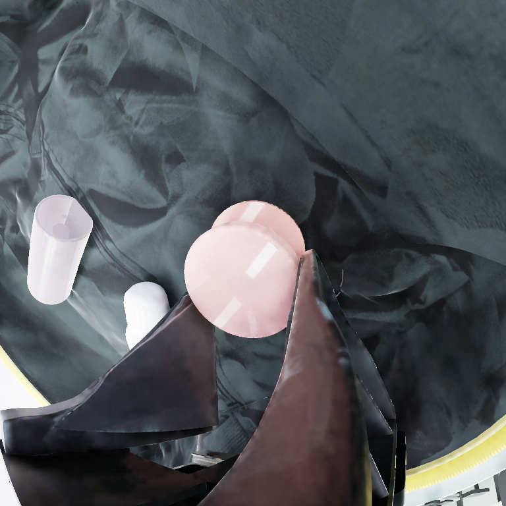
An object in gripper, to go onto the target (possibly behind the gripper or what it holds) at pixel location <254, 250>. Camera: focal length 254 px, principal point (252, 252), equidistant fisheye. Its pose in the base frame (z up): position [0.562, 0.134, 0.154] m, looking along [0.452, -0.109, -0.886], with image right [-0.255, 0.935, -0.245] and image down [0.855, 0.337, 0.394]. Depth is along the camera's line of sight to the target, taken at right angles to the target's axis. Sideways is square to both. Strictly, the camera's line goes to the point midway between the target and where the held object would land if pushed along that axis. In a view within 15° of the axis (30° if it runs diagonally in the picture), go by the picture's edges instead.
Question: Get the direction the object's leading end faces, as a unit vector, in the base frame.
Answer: [0.03, 0.08, -1.00]
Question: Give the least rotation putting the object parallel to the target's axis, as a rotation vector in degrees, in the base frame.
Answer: [-4, 2, 0]
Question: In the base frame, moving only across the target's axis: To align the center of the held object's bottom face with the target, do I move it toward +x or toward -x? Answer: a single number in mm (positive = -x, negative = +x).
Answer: 2
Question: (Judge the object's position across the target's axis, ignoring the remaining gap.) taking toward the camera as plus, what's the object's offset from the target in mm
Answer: -1 mm
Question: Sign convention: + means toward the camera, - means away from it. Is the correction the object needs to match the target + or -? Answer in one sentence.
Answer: The correction is +.
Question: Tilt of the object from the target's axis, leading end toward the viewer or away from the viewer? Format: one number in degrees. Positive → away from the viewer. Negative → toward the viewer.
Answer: 1
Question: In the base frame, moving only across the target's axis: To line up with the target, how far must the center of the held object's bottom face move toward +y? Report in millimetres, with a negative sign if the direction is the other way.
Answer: -3
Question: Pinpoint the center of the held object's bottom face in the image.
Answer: (244, 280)
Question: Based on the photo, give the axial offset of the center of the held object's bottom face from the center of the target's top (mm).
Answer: 30
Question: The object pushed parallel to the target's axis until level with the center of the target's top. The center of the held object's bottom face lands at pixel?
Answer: (258, 254)
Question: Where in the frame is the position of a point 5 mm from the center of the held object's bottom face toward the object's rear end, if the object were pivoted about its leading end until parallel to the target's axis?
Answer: (241, 285)
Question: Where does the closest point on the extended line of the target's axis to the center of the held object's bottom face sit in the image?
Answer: (239, 275)
